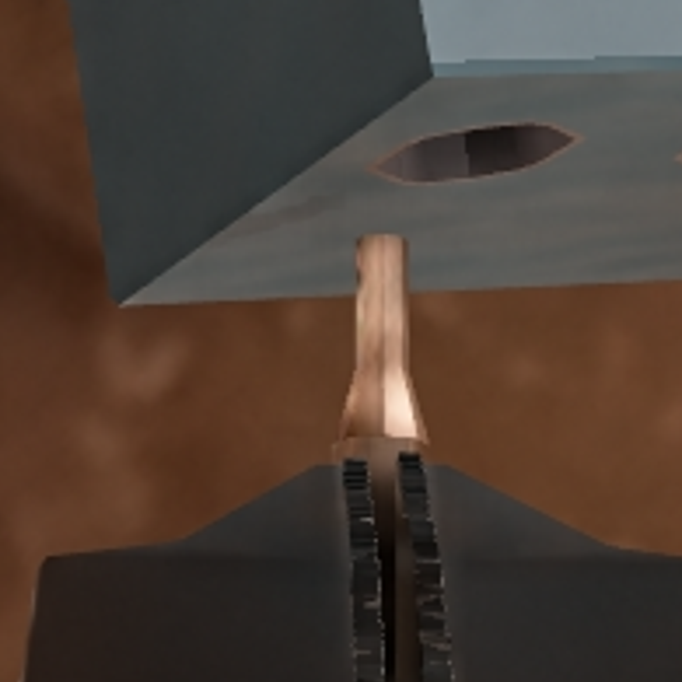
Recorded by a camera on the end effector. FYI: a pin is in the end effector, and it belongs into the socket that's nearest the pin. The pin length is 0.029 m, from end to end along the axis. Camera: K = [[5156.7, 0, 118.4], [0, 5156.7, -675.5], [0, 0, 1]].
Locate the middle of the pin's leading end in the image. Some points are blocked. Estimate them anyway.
(381, 240)
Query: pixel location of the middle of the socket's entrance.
(475, 153)
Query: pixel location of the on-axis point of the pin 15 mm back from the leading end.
(381, 567)
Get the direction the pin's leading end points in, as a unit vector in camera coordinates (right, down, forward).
[0.02, -0.91, 0.41]
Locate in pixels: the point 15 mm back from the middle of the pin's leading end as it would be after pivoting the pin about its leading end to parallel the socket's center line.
(435, 564)
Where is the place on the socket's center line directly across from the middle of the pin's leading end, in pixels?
(485, 210)
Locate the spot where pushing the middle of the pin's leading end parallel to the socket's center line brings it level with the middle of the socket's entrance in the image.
(372, 184)
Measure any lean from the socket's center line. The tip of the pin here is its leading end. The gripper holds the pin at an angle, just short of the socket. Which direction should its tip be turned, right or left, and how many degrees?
Left, 9 degrees
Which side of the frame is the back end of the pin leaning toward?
Left
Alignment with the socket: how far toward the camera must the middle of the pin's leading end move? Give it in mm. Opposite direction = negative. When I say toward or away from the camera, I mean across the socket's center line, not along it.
+2.5
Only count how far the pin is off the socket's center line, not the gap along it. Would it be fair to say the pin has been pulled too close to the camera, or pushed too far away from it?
pushed
